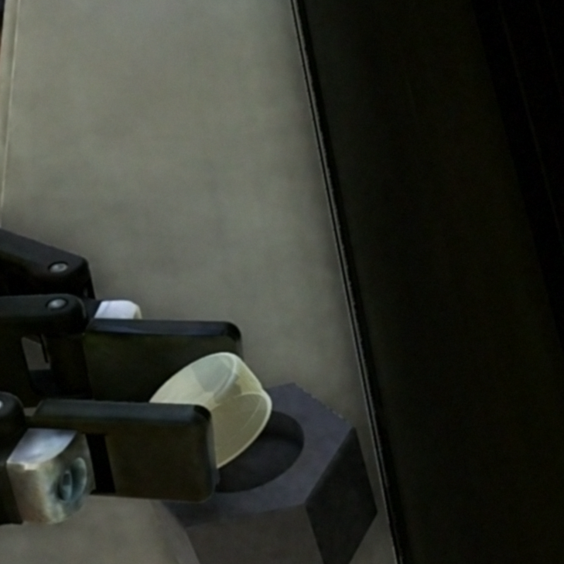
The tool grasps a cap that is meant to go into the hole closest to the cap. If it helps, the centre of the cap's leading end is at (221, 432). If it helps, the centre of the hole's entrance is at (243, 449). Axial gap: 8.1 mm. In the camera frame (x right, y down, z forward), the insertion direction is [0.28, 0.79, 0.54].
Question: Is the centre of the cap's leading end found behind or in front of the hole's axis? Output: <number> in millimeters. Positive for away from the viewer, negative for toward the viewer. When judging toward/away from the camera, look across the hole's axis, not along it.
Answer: -2.1

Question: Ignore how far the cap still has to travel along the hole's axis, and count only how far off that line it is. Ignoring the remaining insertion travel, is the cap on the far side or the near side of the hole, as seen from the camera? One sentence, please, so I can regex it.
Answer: It is on the near side.
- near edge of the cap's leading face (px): (228, 462)

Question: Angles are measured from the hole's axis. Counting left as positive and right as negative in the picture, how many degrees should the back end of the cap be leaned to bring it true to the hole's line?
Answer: -16°

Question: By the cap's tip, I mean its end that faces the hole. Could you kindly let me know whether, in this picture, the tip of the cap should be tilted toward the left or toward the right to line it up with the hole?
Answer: The tip should be tilted toward the left.
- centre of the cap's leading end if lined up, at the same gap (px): (233, 422)
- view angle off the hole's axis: 53 degrees
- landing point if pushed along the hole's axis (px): (231, 460)
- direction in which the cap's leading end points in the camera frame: [0.56, 0.73, 0.40]

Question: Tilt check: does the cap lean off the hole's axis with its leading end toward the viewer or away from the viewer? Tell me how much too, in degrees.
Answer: toward, 8 degrees

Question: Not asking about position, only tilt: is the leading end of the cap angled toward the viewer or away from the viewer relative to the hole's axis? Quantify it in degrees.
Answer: toward, 8 degrees
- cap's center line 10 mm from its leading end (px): (195, 400)
